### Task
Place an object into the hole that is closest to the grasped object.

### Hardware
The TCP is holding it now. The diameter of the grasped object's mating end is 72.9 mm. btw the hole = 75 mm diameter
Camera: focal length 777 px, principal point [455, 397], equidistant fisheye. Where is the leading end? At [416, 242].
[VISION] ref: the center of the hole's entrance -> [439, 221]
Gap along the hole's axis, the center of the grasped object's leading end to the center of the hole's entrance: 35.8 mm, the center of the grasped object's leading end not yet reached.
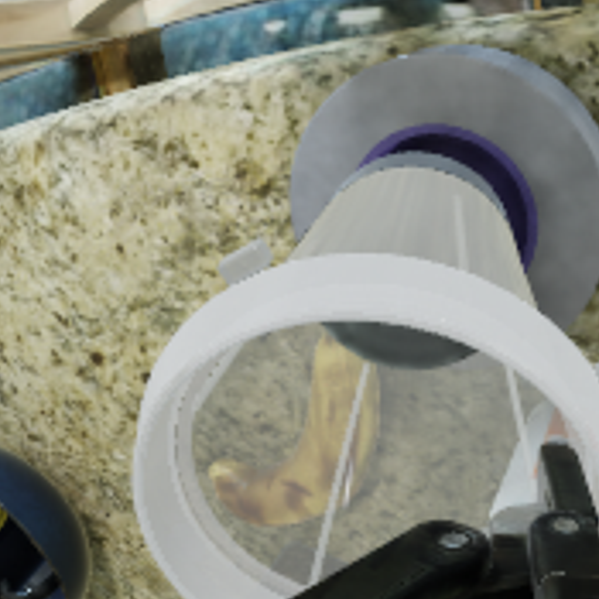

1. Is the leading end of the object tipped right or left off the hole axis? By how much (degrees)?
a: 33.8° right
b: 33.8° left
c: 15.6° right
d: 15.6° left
d
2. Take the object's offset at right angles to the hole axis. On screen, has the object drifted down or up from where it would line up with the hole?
Up
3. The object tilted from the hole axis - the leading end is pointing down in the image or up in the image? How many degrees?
Up, 0.5°
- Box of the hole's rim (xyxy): [357, 133, 528, 303]
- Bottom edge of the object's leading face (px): [418, 326]
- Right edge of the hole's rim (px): [528, 230]
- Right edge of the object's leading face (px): [510, 242]
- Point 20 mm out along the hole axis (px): [424, 236]
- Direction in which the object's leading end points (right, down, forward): [0.01, -0.53, 0.85]
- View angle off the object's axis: 21.1°
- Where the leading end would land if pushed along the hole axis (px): [444, 213]
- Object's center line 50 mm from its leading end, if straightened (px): [365, 294]
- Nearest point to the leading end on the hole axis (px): [411, 250]
